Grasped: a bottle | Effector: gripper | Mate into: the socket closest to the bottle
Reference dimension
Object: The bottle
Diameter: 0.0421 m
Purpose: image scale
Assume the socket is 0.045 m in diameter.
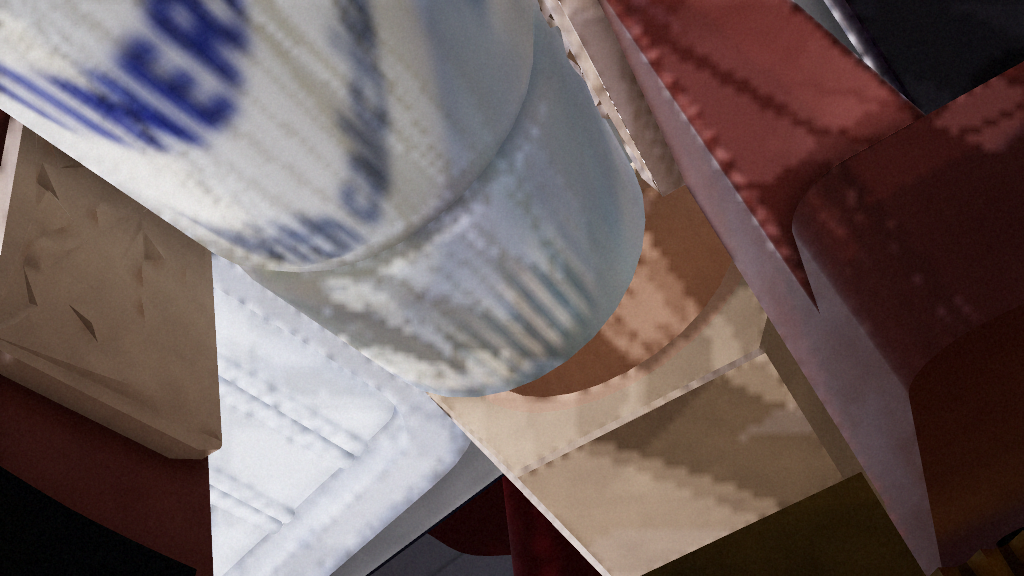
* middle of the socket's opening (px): (599, 282)
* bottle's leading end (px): (498, 254)
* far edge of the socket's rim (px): (556, 231)
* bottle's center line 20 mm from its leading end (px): (422, 171)
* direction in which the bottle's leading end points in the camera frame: [0.43, 0.45, 0.78]
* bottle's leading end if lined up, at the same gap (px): (533, 191)
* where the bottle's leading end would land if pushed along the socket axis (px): (571, 346)
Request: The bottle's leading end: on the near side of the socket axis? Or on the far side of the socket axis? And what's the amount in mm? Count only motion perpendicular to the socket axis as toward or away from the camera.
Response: 9.5 mm to the near side
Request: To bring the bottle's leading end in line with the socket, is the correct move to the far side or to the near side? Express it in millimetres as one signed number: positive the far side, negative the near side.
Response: +9.5
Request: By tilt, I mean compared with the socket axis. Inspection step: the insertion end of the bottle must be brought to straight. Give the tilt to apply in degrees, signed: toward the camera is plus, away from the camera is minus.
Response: 22.9°
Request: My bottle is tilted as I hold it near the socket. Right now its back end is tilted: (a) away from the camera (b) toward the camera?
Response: b
